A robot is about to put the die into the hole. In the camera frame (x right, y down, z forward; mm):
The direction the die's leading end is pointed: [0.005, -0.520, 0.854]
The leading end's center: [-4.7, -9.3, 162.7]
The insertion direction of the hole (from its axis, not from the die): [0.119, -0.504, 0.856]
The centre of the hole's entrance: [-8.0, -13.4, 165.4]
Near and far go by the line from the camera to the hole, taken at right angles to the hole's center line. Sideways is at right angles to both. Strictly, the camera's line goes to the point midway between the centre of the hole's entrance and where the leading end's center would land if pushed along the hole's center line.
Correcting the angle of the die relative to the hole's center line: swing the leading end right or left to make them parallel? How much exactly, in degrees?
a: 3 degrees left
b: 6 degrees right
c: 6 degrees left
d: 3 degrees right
b
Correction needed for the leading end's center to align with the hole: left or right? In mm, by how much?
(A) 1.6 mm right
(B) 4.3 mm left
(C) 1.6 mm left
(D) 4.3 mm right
B
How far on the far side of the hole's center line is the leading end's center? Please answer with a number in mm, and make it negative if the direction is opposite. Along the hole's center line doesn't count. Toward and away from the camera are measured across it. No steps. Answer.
0.9
